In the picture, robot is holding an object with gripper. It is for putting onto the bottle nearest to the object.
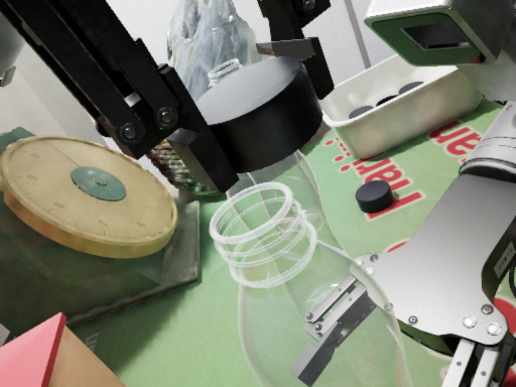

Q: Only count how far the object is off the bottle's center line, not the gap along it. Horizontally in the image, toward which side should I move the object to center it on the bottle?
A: The left.

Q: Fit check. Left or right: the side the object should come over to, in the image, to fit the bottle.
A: Left

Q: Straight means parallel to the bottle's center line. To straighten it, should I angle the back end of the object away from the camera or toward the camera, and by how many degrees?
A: Away from the camera, 5 degrees

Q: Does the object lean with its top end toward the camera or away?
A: toward
